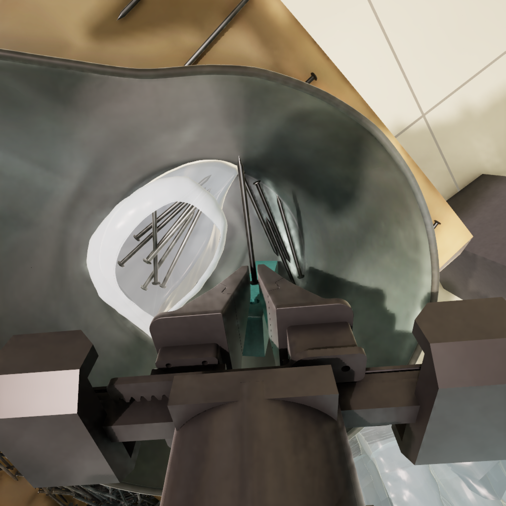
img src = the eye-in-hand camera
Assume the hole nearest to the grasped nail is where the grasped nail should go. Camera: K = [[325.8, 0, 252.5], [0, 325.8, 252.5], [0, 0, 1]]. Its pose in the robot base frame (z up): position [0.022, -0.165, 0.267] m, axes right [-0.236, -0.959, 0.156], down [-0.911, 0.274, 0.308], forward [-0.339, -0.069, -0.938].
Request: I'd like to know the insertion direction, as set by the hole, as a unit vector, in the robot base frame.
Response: [-0.98, 0.18, 0.00]
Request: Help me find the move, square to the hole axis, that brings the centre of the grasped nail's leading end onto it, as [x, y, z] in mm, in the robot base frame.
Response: [0.3, 1.4, -1.7]
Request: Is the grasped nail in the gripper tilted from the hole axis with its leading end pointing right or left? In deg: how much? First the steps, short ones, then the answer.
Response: Leading end at (255, 283)
50 mm back along its center line: (244, 201)
If it were straight, that would be at (249, 201)
The difference has a component of 5.0 px left
At about 1.79 px/mm, that's 5.0 / 1.79 = 2.8 mm
Its tail end leans asin(2.8 / 50) = 3° that way, so its leading end points right
Final answer: Right, 3°
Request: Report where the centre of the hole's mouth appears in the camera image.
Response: (253, 301)
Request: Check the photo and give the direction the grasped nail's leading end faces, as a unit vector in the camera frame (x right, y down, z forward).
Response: [0.12, 0.94, 0.33]
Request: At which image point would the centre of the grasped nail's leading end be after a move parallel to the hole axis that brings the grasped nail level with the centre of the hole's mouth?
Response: (256, 302)
